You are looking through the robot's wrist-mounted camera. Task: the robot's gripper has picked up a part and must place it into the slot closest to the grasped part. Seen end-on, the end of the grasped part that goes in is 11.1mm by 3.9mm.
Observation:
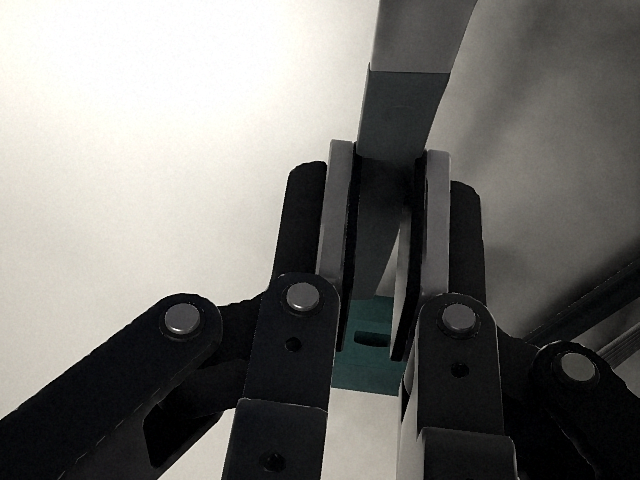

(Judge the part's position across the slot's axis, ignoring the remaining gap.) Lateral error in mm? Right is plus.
-8.3 mm
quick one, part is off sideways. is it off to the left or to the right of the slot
to the left
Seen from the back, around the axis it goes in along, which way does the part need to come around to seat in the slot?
Clockwise
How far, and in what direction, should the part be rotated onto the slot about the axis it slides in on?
7 degrees clockwise
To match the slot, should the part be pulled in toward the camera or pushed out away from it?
Pulled in
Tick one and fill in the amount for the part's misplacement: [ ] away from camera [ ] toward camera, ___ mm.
Away from camera, 5.4 mm
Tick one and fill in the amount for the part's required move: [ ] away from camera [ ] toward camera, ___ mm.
Toward camera, 5.4 mm
